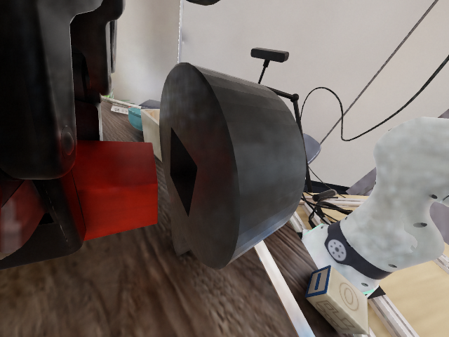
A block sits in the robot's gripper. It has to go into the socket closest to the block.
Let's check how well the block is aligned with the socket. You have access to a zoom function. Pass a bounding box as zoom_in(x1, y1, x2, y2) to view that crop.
zoom_in(30, 60, 230, 260)
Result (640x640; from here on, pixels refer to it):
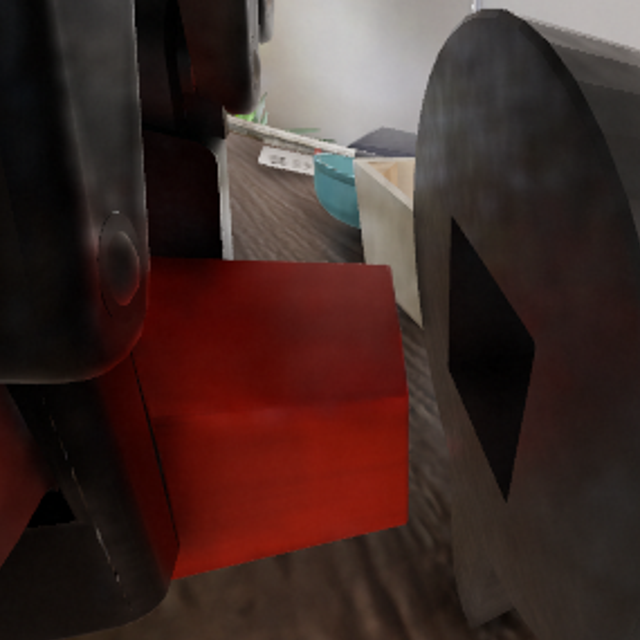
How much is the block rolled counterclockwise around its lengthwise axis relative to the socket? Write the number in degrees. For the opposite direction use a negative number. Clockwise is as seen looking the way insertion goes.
-1
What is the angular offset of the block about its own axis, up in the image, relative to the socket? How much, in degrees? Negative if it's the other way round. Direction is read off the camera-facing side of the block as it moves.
-1
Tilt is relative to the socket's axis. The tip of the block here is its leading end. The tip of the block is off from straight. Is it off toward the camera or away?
toward
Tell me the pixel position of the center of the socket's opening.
(479, 359)
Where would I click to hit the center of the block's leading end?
(401, 392)
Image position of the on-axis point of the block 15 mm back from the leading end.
(278, 404)
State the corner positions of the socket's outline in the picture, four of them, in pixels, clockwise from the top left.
(450, 211), (536, 344), (507, 505), (447, 367)
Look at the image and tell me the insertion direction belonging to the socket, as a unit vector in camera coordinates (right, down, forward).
[0.81, -0.16, 0.56]
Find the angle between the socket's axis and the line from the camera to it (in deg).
75
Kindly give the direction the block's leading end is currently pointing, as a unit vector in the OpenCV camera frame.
[0.86, -0.06, 0.51]
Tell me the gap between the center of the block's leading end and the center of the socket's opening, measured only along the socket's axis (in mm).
11.9
